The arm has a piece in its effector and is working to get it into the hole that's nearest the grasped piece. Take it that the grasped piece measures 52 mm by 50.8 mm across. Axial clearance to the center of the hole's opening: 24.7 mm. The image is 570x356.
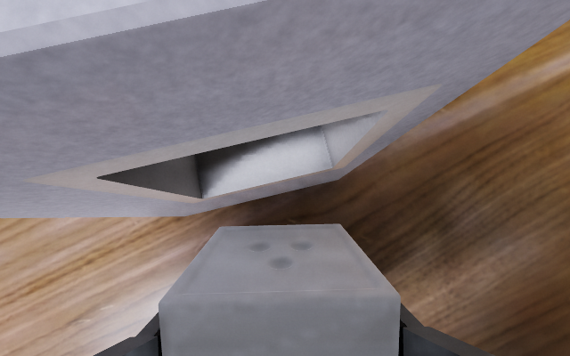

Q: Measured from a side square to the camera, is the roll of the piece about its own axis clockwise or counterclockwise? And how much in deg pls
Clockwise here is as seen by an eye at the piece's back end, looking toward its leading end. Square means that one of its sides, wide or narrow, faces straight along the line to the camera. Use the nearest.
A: 0°
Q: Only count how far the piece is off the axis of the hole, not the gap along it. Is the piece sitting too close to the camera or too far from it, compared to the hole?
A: Too far
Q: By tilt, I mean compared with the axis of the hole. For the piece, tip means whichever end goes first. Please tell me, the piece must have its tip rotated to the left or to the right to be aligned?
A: To the left.
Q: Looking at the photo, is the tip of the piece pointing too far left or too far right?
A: It's pointing too far right.
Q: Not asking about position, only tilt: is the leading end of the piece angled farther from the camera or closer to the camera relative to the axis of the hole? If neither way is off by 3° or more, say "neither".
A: closer
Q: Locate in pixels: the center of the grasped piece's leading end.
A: (280, 249)
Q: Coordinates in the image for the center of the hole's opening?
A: (260, 170)
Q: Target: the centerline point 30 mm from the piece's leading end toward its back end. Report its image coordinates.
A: (282, 335)
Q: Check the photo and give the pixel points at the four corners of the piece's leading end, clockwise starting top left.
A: (219, 225), (340, 223), (402, 295), (155, 302)
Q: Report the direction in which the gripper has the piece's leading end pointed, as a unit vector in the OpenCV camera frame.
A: [-0.02, -0.99, -0.11]
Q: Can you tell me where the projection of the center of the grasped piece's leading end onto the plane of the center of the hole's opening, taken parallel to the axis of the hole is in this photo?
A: (263, 175)
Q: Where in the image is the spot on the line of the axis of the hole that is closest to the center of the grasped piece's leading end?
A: (279, 252)
